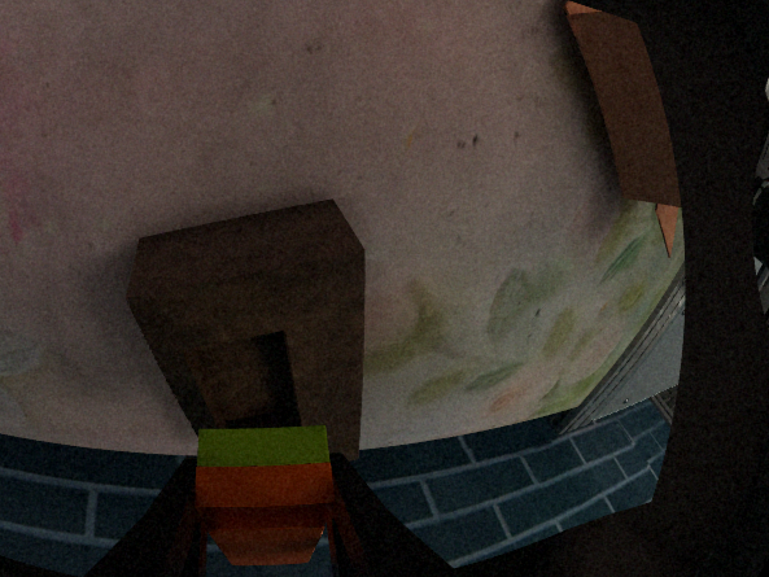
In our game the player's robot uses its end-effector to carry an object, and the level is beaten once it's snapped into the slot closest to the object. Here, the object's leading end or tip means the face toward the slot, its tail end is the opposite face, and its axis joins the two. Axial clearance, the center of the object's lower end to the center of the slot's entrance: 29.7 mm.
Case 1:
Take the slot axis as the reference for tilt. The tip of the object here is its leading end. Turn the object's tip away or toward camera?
away
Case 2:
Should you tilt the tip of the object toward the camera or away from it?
away
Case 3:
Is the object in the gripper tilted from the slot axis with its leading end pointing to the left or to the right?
Right
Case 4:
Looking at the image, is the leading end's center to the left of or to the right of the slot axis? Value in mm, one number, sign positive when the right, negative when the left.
0.6
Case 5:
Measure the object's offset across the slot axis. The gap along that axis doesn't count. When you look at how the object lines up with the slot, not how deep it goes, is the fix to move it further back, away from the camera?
Yes
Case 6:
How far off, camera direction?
1.6 mm too close to the camera.
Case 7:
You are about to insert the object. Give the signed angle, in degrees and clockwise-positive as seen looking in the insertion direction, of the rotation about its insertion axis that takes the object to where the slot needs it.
-7°
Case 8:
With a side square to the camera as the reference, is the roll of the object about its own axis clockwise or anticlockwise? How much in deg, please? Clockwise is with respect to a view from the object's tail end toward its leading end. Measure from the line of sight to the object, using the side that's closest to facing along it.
1 degree anticlockwise
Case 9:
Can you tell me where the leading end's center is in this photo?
(265, 473)
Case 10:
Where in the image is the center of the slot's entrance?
(251, 400)
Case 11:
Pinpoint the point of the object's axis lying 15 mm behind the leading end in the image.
(267, 519)
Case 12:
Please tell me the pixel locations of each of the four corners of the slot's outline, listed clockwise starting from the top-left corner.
(181, 350), (285, 330), (303, 434), (228, 449)
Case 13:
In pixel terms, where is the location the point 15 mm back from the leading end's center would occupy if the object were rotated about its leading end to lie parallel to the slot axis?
(273, 518)
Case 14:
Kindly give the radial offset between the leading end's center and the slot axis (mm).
1.7
